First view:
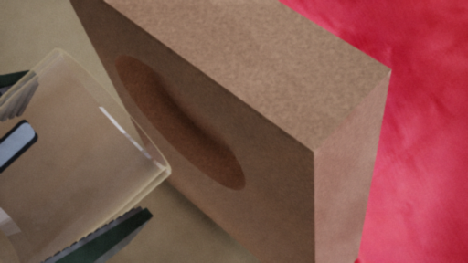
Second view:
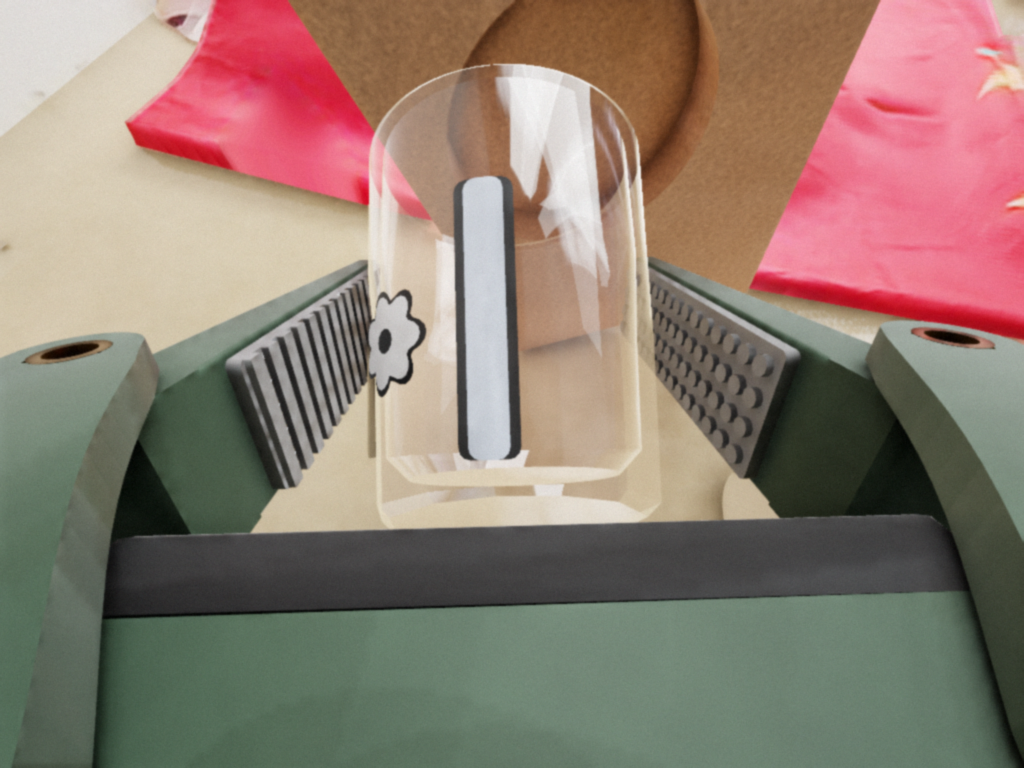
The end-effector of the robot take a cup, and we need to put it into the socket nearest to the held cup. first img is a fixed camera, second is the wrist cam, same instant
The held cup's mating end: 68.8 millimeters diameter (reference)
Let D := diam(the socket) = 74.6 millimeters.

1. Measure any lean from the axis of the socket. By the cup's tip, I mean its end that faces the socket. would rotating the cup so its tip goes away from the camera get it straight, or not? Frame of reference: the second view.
yes
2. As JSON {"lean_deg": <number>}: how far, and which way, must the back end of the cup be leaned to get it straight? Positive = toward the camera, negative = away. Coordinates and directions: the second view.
{"lean_deg": 12.9}
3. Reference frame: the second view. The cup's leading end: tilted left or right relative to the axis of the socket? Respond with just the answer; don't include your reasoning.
Right
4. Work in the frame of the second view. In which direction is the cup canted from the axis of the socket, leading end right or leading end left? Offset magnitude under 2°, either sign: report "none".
Right
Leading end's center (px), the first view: (116, 110)
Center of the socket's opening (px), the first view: (178, 125)
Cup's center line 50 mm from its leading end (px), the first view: (25, 191)
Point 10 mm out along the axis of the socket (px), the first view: (161, 141)
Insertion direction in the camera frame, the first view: [0.68, -0.67, 0.29]
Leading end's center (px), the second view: (505, 184)
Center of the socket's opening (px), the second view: (578, 144)
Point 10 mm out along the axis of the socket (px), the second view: (585, 168)
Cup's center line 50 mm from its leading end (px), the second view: (511, 366)
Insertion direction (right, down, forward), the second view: [-0.13, -0.91, 0.39]
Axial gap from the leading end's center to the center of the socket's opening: 13.2 mm
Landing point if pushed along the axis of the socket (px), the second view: (499, 152)
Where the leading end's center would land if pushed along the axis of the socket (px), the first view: (140, 89)
